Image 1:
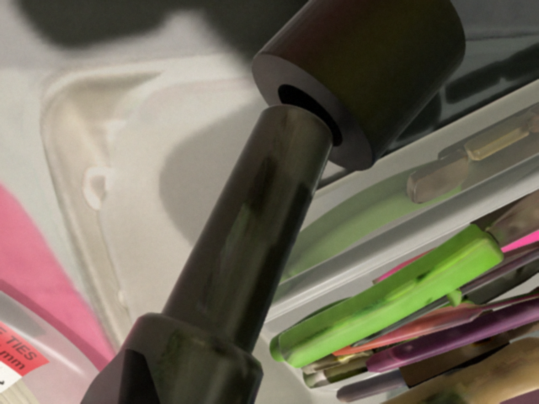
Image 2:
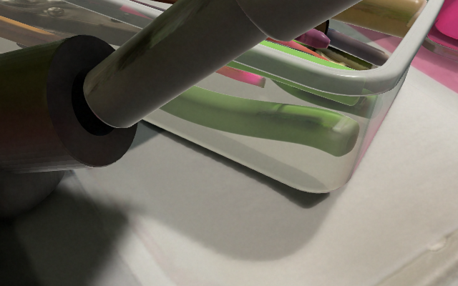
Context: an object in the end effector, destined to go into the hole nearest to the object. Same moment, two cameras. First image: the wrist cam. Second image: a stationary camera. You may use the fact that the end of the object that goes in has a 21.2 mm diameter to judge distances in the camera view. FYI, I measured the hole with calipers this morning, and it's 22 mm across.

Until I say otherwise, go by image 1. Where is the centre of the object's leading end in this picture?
[297, 128]

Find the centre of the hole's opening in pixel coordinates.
[309, 116]

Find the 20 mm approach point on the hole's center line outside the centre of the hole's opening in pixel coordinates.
[258, 171]

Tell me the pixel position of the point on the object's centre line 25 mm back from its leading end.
[260, 210]

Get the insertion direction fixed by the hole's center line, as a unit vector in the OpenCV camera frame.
[0.66, -0.73, 0.17]

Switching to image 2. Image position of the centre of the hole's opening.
[97, 100]

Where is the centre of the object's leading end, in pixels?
[109, 100]

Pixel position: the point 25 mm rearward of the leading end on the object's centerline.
[165, 58]

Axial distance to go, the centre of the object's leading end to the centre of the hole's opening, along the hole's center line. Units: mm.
4.5 mm

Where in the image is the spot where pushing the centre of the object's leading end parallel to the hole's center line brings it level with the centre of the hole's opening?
[98, 101]

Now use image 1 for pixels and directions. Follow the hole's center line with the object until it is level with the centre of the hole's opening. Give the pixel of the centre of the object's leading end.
[308, 116]

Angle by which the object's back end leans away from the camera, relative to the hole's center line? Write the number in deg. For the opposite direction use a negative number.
-14

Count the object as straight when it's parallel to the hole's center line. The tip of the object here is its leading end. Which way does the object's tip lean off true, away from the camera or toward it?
Away

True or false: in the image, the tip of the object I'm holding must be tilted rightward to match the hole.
True

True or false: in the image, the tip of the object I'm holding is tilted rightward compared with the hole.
False

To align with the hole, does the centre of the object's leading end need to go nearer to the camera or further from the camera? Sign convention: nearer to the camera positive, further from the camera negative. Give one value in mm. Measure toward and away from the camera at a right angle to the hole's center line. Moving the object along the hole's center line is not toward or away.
0.3
